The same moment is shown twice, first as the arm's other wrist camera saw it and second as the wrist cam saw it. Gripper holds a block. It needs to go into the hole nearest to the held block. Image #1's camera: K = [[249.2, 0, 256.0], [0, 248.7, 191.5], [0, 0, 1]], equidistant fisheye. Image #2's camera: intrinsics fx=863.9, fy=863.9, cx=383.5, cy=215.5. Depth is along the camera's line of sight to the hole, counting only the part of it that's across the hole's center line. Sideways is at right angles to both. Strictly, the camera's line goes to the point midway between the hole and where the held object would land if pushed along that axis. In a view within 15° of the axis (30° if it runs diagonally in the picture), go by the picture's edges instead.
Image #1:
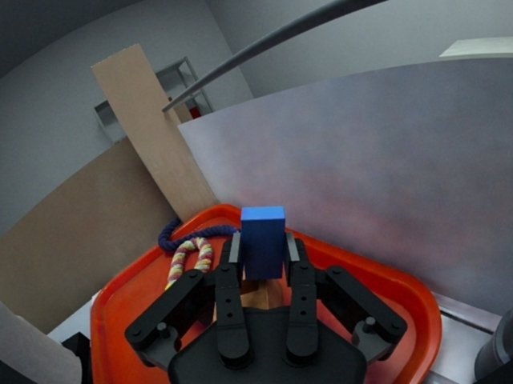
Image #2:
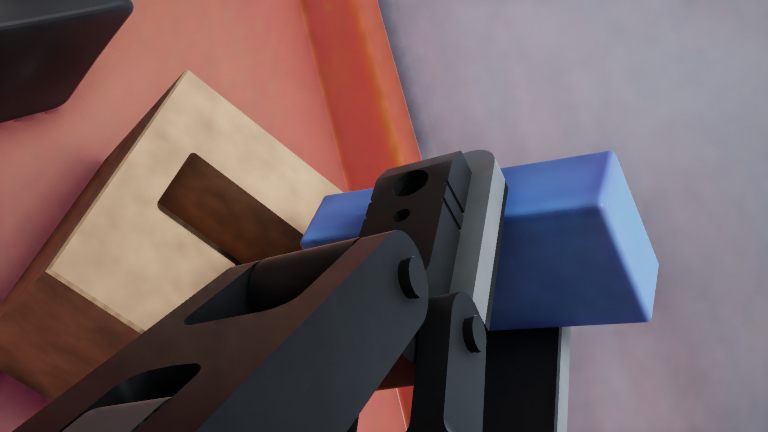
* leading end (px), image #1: (263, 273)
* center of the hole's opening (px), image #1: (241, 287)
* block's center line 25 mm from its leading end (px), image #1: (263, 251)
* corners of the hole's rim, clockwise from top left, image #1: (226, 285), (258, 275), (258, 289), (224, 299)
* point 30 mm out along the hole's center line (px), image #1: (224, 264)
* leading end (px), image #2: (344, 268)
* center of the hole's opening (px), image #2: (237, 224)
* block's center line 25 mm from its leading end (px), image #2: (450, 254)
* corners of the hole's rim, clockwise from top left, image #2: (190, 149), (309, 239), (283, 299), (155, 206)
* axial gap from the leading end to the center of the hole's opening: 5.9 mm
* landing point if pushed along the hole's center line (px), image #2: (327, 278)
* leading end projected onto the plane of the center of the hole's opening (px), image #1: (266, 277)

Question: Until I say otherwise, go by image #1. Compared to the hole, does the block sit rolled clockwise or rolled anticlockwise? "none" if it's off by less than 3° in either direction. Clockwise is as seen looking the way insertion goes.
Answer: none

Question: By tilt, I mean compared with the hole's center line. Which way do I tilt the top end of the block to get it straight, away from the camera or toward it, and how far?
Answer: Away from the camera, 12 degrees

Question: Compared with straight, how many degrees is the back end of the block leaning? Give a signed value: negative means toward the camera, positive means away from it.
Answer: -12°

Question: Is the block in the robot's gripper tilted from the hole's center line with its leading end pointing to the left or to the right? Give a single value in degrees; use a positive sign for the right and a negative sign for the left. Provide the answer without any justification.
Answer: -19

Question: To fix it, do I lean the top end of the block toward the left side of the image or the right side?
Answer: Left side
